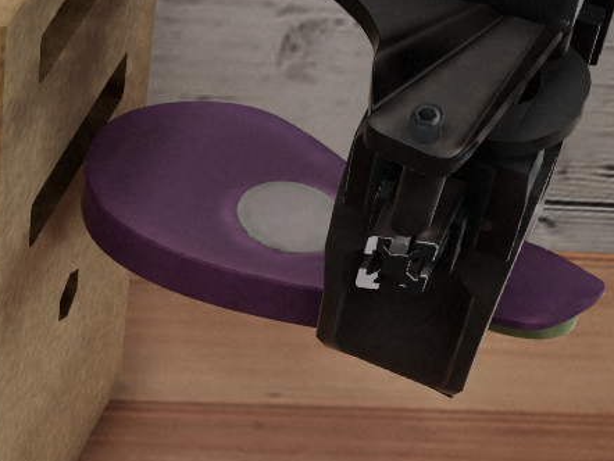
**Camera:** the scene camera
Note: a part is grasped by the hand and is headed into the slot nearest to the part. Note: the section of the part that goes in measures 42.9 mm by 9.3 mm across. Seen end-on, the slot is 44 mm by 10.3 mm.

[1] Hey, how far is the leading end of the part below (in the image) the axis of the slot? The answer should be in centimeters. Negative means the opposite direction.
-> 0.1
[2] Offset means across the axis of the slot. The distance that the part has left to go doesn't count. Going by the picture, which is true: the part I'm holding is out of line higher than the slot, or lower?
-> lower
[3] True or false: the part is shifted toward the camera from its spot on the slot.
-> False
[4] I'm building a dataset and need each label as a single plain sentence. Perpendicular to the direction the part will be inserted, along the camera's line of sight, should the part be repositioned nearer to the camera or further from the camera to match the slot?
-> It should be repositioned nearer to the camera.
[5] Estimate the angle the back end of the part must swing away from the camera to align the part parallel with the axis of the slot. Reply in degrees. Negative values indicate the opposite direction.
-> -1.2
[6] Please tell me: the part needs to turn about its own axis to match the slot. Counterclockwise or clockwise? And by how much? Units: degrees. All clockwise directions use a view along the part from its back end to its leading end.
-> 2.4° counterclockwise
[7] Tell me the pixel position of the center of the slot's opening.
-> x=79, y=147
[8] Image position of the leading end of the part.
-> x=89, y=158
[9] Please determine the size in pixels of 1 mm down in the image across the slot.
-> 6.0
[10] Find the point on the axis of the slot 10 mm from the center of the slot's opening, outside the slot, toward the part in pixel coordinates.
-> x=136, y=164
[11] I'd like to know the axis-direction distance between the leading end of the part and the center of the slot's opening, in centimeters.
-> 0.2
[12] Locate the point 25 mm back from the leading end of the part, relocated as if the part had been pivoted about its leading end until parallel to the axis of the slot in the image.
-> x=230, y=200
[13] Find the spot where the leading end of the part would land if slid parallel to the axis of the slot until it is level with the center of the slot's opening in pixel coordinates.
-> x=80, y=155
